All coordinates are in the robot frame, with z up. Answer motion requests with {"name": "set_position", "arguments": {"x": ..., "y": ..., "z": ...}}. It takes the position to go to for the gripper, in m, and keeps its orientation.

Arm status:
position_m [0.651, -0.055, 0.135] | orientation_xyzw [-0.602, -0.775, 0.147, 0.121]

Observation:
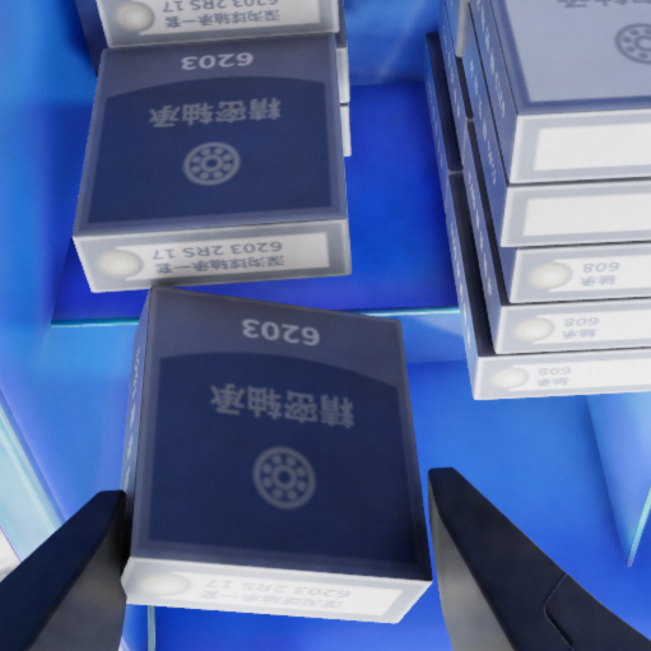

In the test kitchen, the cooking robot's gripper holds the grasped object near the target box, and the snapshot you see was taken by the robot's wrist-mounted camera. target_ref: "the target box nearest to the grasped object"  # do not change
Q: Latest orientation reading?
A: [-0.602, -0.775, 0.147, 0.121]
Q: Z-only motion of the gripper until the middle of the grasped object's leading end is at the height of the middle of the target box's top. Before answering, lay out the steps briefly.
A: Now at [0.651, -0.055, 0.135]
Move by [0.000, 0.000, -0.047]
x: 0.651 + 0.000 = 0.651
y: -0.055 + 0.000 = -0.055
z: 0.135 - 0.047 = 0.088
=> {"name": "set_position", "arguments": {"x": 0.651, "y": -0.055, "z": 0.088}}
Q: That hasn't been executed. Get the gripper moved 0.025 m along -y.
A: {"name": "set_position", "arguments": {"x": 0.651, "y": -0.080, "z": 0.135}}
